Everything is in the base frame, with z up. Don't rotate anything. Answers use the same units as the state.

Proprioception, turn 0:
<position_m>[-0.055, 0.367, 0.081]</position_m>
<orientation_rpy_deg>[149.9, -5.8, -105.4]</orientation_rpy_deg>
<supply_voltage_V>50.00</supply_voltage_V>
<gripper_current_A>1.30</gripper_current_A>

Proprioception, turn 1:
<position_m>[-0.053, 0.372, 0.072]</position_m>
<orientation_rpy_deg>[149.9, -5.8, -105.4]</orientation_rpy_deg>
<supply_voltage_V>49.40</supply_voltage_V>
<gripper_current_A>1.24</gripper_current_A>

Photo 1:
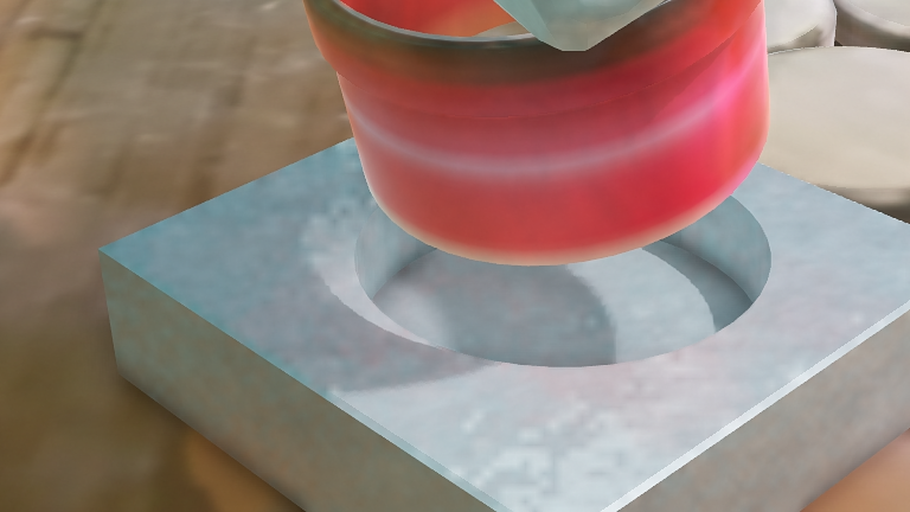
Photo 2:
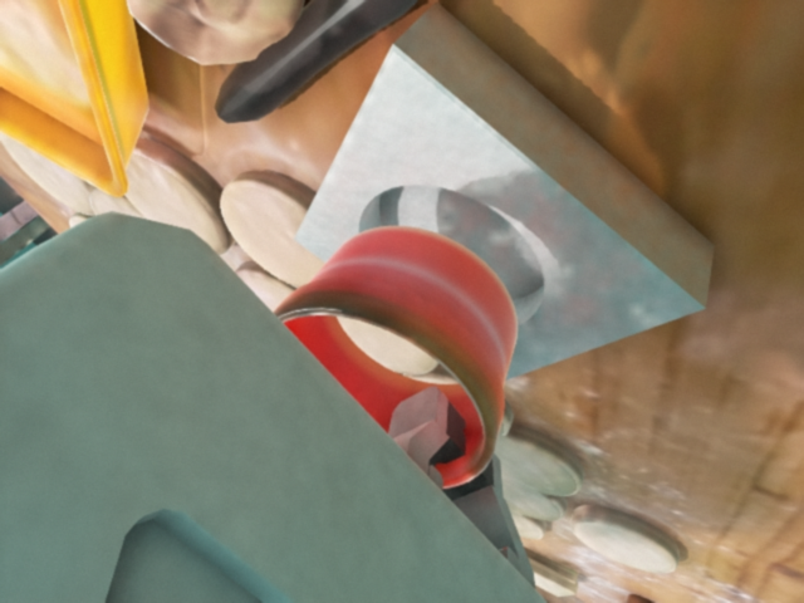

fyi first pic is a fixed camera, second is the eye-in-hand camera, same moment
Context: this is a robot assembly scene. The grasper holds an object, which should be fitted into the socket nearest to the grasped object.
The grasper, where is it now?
[-0.053, 0.372, 0.072]
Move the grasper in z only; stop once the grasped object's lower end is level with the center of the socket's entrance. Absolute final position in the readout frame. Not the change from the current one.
[-0.053, 0.372, 0.049]
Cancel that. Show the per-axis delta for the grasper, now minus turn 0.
[0.002, 0.005, -0.009]
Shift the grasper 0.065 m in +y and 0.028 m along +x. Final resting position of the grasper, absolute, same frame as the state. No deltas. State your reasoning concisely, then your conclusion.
Now at [-0.053, 0.372, 0.072]
Move by [0.028, 0.065, 0.000]
x: -0.053 + 0.028 = -0.025
y: 0.372 + 0.065 = 0.437
z: 0.072 + 0.000 = 0.072
=> [-0.025, 0.437, 0.072]
